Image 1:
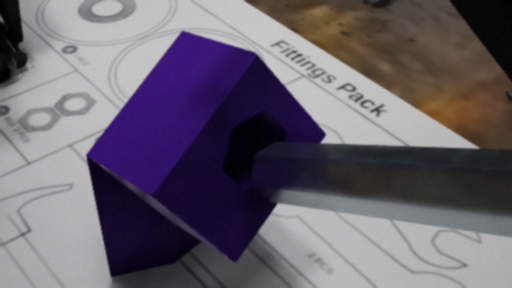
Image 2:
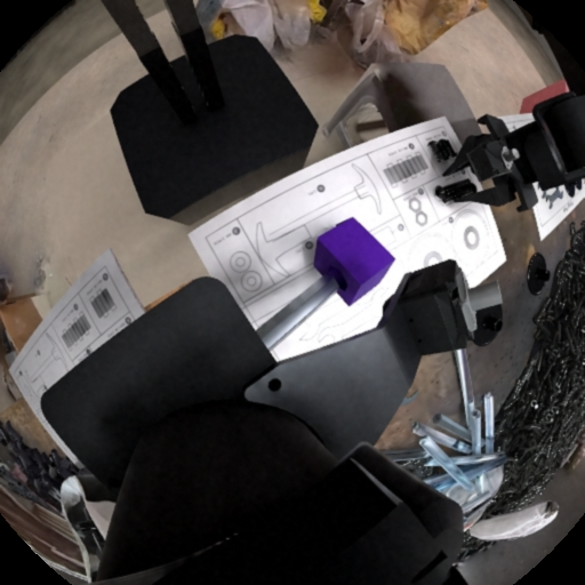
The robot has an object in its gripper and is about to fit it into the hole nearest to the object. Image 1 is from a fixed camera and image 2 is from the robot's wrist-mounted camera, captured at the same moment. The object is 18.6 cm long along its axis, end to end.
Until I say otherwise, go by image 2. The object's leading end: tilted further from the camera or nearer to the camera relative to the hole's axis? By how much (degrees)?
15° further
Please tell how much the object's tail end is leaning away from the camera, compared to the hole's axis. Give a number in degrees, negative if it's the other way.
-15
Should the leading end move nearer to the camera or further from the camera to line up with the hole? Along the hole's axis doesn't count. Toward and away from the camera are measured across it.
nearer
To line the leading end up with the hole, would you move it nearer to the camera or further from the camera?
nearer
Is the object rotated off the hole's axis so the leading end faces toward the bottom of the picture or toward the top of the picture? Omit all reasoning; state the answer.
up
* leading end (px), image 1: (274, 171)
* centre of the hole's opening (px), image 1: (255, 150)
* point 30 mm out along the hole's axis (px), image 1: (324, 181)
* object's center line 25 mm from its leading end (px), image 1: (328, 176)
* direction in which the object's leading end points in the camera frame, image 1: [-0.57, -0.02, 0.82]
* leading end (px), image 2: (330, 283)
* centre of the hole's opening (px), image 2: (337, 278)
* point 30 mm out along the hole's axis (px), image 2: (307, 298)
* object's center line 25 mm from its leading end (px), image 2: (310, 300)
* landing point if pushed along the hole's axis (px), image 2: (334, 280)
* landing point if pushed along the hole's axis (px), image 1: (264, 167)
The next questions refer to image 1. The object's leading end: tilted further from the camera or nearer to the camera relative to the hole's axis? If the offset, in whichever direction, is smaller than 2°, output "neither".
further
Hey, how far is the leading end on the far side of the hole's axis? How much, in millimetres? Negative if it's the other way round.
6.1
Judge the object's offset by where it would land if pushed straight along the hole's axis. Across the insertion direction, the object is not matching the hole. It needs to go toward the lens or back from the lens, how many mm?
Toward the lens, 6.1 mm.
